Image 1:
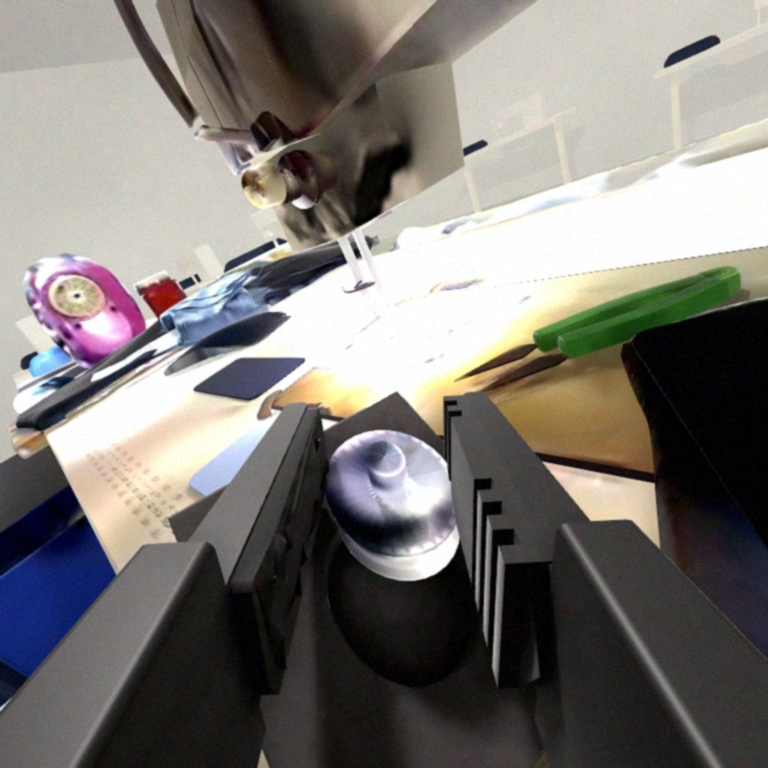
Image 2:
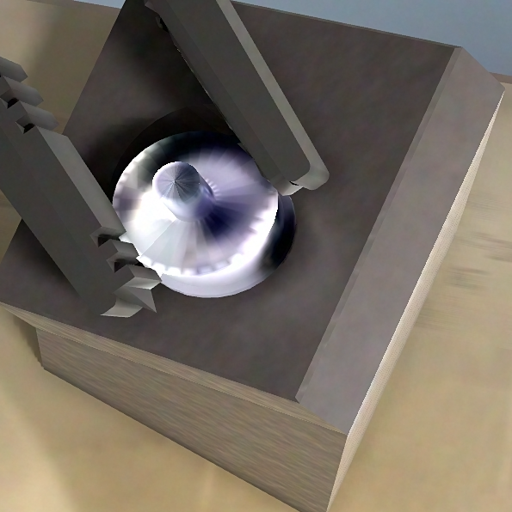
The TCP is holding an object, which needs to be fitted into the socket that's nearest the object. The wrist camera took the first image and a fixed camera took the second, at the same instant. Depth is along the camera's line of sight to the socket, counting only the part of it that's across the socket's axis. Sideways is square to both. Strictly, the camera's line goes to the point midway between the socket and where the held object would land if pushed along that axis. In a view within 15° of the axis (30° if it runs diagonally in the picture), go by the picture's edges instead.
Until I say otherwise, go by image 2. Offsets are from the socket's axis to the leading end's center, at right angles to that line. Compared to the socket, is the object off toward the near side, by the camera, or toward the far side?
Toward the near side, 10.9 mm.

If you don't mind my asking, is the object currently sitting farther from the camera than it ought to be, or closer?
closer

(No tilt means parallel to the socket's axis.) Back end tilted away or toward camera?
toward

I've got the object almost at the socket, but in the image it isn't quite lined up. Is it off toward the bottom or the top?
bottom

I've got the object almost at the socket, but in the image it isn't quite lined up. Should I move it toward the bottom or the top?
top
